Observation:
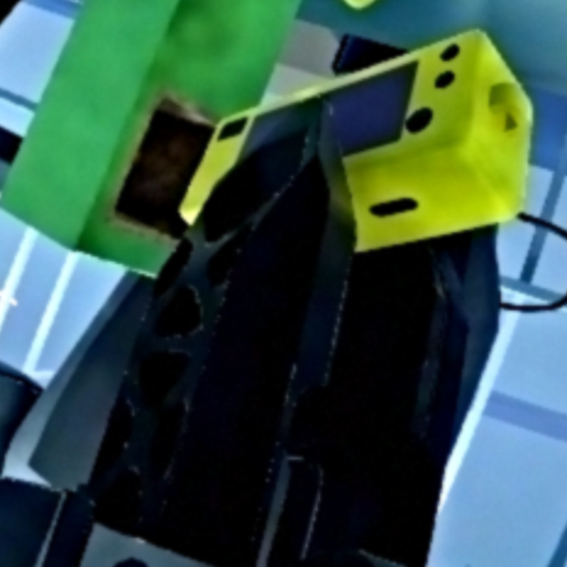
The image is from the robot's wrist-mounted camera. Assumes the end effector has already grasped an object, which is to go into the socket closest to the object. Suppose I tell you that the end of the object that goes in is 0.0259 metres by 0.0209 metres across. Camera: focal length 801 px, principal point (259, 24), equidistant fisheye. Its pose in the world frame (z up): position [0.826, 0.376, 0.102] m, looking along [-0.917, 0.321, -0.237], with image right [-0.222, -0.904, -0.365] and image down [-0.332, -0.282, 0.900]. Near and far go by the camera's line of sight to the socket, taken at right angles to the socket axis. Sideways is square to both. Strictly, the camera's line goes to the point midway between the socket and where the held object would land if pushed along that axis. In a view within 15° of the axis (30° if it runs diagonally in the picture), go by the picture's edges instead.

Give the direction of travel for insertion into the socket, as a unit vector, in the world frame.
[-0.44, 0.90, 0.00]

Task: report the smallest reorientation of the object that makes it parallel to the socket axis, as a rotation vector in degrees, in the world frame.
[-22, -11, -6]

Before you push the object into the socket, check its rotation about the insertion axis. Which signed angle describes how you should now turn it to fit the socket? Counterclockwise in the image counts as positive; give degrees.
+22°

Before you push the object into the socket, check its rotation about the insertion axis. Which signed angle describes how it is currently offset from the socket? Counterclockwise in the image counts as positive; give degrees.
-22°

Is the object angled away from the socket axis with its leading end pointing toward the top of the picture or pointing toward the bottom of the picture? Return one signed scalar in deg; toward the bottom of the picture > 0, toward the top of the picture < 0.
25

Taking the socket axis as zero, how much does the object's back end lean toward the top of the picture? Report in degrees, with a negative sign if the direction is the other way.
25

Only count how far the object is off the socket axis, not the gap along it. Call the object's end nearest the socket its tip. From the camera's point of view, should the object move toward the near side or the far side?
Toward the far side.

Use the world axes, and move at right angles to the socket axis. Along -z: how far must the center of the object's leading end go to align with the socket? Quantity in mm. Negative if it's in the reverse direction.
1

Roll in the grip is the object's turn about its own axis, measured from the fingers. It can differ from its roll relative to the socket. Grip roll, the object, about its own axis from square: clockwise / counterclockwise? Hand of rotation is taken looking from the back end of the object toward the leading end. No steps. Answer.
Clockwise

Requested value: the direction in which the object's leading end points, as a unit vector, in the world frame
[-0.49, 0.77, 0.41]
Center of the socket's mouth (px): (172, 171)
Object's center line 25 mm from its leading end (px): (327, 169)
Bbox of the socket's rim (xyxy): [110, 95, 228, 242]
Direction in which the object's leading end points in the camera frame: [-0.74, 0.32, 0.60]
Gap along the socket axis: 23 mm
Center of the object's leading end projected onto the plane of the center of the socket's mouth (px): (156, 168)
